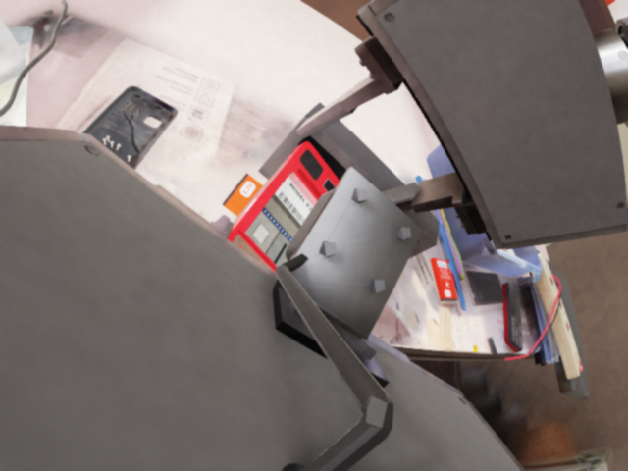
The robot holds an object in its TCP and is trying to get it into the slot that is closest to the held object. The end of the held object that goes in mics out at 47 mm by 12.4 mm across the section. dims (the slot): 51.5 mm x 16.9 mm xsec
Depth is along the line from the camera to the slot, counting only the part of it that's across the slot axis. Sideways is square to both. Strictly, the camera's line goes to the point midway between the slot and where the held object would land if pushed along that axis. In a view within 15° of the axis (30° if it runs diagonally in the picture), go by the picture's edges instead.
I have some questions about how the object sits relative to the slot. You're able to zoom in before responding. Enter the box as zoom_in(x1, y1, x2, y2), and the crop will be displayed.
zoom_in(160, 70, 390, 300)
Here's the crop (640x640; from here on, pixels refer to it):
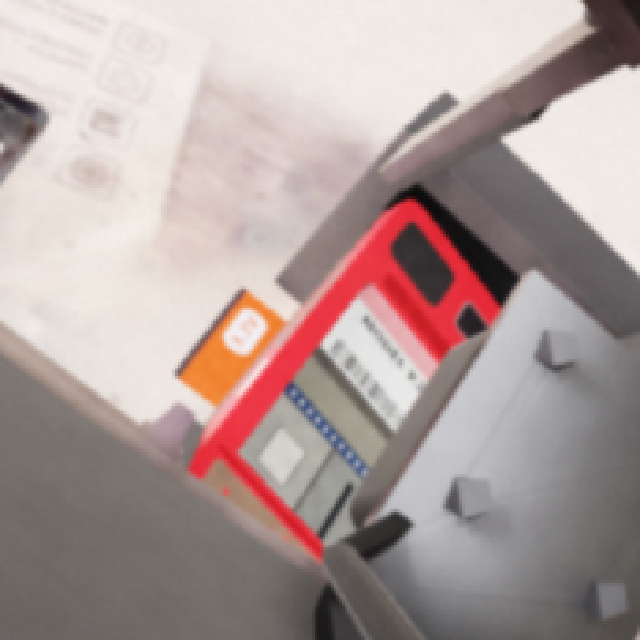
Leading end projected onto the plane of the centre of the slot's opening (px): (450, 267)
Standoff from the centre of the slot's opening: 2.0 mm
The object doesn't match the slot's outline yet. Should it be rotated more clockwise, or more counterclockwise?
It should be rotated more counterclockwise.
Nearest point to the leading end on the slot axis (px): (463, 265)
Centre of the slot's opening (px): (465, 262)
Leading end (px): (448, 271)
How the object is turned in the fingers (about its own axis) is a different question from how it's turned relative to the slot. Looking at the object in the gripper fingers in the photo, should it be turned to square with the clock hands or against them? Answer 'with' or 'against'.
against
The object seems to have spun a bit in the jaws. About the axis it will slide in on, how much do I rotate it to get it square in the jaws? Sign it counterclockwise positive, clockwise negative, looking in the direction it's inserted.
13°
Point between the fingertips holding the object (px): (286, 528)
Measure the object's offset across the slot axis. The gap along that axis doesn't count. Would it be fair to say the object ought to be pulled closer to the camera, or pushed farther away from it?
pulled
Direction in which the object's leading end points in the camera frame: [0.36, -0.66, 0.66]
